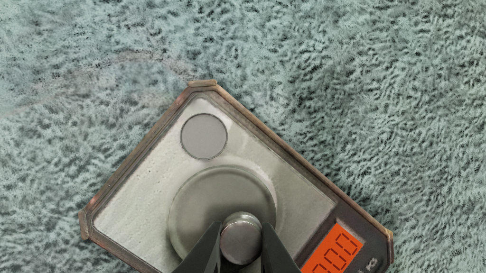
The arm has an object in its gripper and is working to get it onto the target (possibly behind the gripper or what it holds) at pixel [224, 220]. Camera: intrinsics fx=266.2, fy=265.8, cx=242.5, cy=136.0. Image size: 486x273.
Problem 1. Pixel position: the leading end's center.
x=241, y=231

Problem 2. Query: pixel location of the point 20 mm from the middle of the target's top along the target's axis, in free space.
x=230, y=242

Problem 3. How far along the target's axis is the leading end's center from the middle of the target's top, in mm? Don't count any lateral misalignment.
4 mm

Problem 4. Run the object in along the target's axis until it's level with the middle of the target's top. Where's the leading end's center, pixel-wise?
x=240, y=228

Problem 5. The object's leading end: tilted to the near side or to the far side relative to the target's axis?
Far side

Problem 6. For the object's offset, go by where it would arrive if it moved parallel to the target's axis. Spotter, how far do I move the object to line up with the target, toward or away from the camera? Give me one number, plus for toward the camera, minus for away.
+6 mm

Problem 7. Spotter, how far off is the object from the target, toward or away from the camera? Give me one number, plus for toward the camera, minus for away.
-6 mm

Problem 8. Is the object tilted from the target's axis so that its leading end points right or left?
Right

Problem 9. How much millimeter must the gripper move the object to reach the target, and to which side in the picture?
5 mm to the left
